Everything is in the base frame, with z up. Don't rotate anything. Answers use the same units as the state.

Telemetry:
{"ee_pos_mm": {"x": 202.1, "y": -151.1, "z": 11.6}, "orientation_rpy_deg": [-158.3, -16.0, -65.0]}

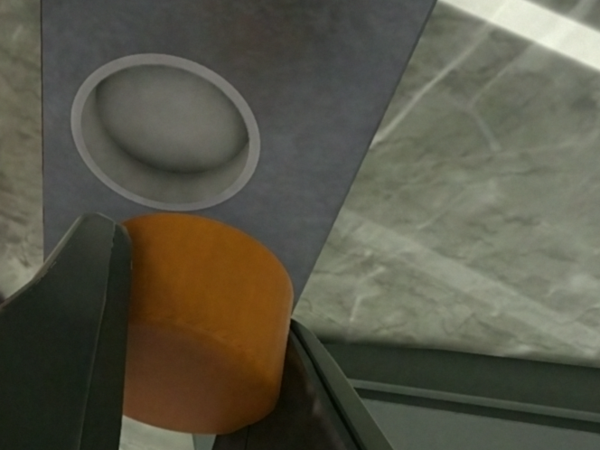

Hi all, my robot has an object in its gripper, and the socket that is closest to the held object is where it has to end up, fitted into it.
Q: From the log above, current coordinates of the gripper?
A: {"x": 202.1, "y": -151.1, "z": 11.6}

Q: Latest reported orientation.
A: [-158.3, -16.0, -65.0]
